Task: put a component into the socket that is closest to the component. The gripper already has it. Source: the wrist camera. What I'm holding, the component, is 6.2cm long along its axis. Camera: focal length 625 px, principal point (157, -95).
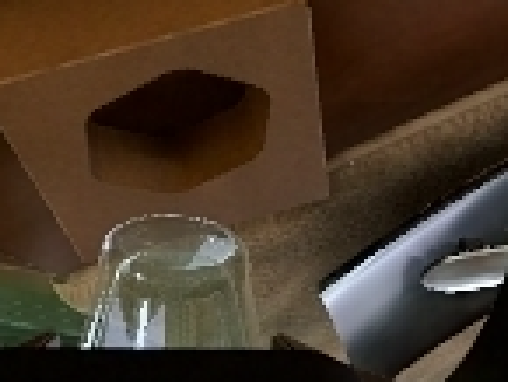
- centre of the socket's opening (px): (178, 136)
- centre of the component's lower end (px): (174, 244)
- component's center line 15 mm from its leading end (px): (172, 312)
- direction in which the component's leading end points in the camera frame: [0.06, -0.64, 0.77]
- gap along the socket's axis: 6.7 mm
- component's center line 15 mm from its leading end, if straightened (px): (186, 309)
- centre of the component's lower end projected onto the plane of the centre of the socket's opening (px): (170, 218)
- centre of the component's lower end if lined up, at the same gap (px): (184, 163)
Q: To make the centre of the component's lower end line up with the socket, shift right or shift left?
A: right
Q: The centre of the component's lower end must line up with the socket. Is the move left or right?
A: right
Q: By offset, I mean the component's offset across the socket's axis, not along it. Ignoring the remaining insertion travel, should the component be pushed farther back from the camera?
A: No.
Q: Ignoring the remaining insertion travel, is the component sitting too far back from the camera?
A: Yes.
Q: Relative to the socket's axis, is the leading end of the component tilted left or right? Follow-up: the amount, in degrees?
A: 13° right
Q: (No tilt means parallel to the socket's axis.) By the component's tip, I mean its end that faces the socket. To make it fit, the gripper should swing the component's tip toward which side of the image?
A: Left
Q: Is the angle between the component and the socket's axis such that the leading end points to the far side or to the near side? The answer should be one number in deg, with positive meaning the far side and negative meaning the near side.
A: -4
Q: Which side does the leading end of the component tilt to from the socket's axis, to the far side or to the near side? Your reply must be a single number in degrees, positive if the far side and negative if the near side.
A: -4
